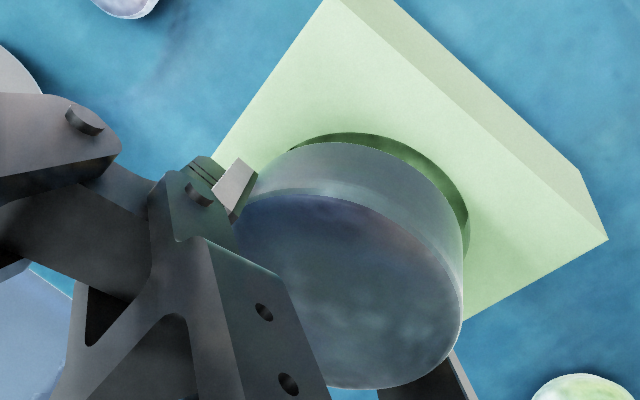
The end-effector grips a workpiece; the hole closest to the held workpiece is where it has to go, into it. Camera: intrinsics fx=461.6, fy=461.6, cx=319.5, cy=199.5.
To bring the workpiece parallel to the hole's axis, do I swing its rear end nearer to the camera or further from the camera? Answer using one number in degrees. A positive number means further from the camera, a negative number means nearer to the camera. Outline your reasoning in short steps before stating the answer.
Leading end at [345, 243]
20 mm back along its center line: [328, 294]
If it were straight, that would be at [330, 295]
The difference has a component of 0.5 px nearer to the camera
At about 2.89 px/mm, that's 0.5 / 2.89 = 0.2 mm
Its rear end leans asin(0.2 / 20) = 1° that way, so its leading end points further from the camera
So: 1
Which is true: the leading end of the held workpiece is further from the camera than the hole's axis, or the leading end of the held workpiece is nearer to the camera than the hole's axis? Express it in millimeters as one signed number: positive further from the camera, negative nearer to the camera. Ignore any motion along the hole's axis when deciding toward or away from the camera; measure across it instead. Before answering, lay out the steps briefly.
Leading end at [345, 243], hole at [358, 230]
Gap along the axis ≈ 16.6 mm
Pushed straight in, it lands at [356, 208]
Its miss has a component of 20.9 px nearer to the camera
Scale that way ≈ 2.58 px/mm
Offset = 20.9 / 2.58 = 8.1 mm
So: -8.1
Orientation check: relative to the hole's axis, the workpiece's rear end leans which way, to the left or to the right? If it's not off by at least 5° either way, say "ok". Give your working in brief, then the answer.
Leading end at [345, 243]
20 mm back along its center line: [328, 294]
If it were straight, that would be at [330, 295]
The difference has a component of 2.1 px to the left
At about 4.21 px/mm, that's 2.1 / 4.21 = 0.5 mm
Its rear end leans asin(0.5 / 20) = 1° that way, so its leading end points to the right
So: ok
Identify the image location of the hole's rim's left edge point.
[255, 200]
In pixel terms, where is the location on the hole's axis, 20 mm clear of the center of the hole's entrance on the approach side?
[345, 274]
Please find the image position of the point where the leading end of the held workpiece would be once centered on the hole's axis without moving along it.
[348, 266]
